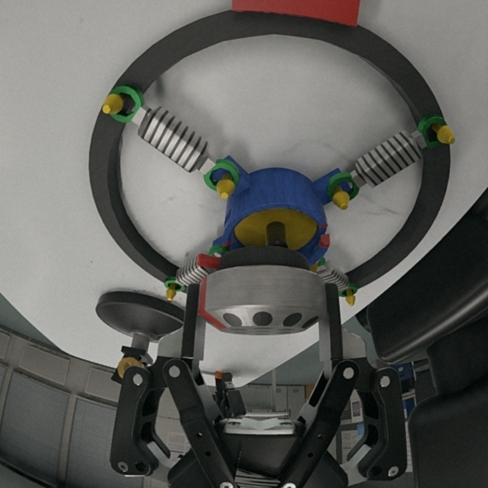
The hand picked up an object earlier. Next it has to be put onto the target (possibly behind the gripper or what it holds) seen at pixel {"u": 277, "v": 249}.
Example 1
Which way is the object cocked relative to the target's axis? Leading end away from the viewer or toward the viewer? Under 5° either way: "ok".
Toward

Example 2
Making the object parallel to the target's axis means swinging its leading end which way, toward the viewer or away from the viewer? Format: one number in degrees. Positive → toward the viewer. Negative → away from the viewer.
-15

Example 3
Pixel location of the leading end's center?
(262, 264)

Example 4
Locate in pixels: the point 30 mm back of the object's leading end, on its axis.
(262, 321)

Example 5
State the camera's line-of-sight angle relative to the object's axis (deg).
69°

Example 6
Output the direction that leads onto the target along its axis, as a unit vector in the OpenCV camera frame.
[0.03, -0.75, 0.66]

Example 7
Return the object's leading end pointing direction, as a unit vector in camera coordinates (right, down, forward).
[0.02, -0.90, 0.44]

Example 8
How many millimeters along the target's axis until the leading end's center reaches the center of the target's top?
8.4 mm

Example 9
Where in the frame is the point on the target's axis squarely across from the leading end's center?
(278, 262)
